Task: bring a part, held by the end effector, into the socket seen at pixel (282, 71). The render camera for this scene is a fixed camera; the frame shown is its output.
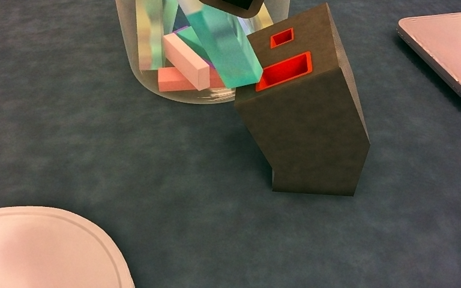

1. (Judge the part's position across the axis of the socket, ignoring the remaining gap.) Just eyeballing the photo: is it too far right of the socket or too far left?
It's too far left.
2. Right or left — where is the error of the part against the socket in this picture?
Left
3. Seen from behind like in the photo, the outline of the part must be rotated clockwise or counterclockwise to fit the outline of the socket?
counterclockwise
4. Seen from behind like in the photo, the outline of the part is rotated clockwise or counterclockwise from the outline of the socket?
clockwise
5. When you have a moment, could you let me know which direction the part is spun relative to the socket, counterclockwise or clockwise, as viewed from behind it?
Clockwise
